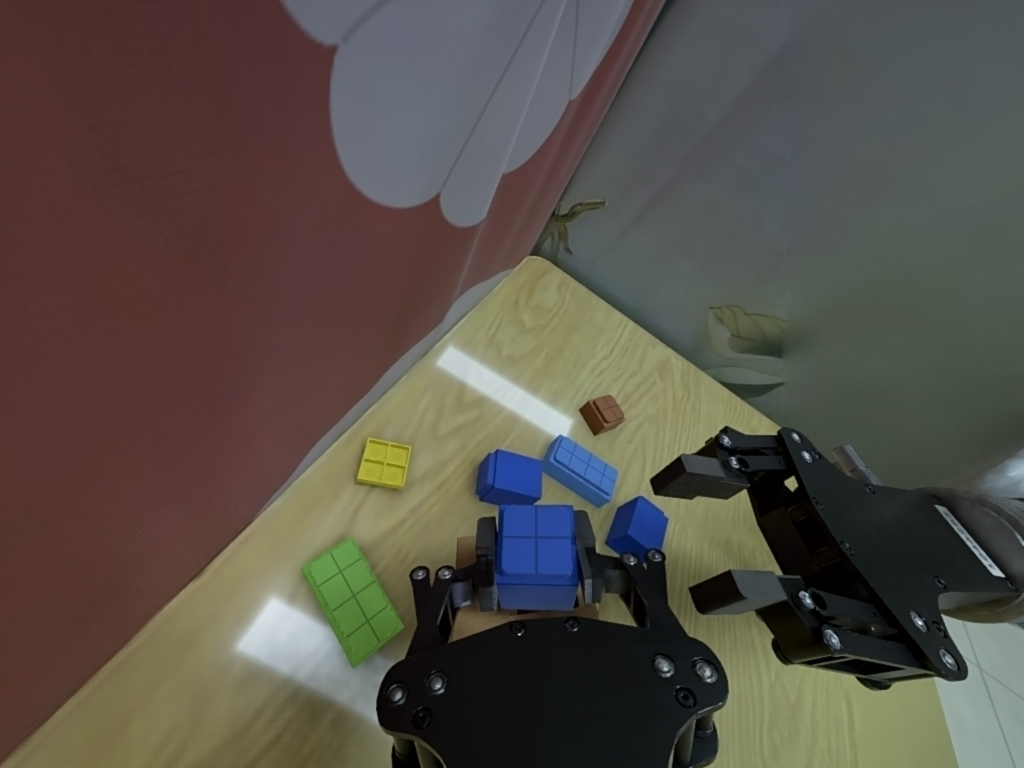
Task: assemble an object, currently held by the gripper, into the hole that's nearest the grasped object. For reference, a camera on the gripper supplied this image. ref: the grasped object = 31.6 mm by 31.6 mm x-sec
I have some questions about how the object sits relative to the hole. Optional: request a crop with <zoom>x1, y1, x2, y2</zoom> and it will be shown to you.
<zoom>430, 490, 650, 710</zoom>
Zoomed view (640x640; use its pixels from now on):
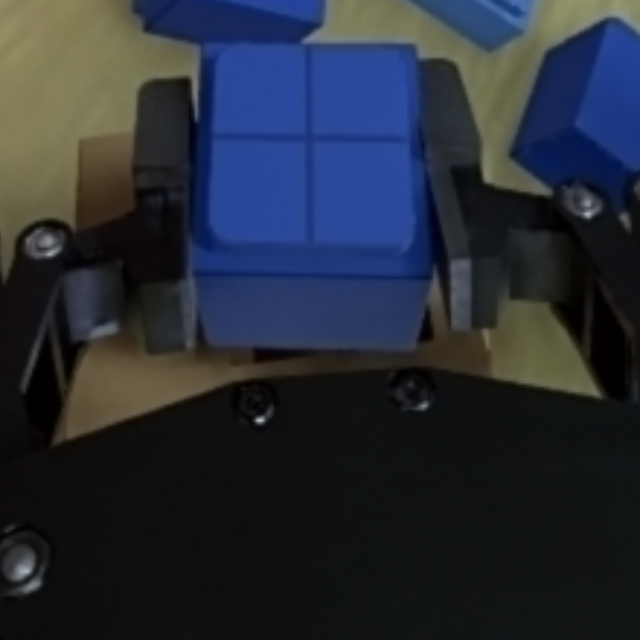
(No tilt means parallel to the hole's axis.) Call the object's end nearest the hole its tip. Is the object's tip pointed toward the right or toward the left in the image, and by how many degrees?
Toward the left, 6°
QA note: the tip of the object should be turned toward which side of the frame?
Right
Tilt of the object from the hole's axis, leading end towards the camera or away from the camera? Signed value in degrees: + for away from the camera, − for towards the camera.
+9
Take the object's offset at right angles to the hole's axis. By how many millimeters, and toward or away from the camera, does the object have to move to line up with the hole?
4.2 mm away from the camera.
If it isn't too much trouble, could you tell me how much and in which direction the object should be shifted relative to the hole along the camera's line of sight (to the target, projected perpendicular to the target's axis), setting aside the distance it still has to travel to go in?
4.2 mm away from the camera
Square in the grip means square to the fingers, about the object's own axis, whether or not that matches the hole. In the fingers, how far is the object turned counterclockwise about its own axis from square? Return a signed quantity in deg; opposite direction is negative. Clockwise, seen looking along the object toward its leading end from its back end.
-5
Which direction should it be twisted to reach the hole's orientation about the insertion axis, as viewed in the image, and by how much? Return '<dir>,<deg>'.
counterclockwise,6
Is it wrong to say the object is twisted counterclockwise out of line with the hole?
Yes
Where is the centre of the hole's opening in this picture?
(320, 247)
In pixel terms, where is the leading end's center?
(309, 238)
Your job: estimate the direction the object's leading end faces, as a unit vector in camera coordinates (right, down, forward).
[0.05, 0.66, 0.75]
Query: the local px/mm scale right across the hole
5.8
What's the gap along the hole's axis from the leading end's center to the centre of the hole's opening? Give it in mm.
14.2 mm
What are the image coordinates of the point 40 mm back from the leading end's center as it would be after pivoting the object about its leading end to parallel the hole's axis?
(267, 114)
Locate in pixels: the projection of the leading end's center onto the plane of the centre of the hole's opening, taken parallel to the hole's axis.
(322, 273)
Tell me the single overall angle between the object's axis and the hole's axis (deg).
11°
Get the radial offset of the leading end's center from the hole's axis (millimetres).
4.3 mm
